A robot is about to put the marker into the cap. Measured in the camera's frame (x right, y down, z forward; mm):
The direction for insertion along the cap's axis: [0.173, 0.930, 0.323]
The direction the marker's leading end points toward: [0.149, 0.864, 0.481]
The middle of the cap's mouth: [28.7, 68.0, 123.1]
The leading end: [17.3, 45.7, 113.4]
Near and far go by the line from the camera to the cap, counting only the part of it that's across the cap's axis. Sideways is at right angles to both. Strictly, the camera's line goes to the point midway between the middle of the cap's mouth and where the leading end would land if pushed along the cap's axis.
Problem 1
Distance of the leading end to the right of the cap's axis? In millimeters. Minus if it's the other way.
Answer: -6.9
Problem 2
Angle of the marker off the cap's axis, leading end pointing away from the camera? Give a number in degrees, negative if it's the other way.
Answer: 10
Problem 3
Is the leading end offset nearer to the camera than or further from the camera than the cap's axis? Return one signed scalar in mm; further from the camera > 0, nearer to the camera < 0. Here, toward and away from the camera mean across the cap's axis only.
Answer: -2.3
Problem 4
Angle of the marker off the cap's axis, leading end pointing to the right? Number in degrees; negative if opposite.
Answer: -2
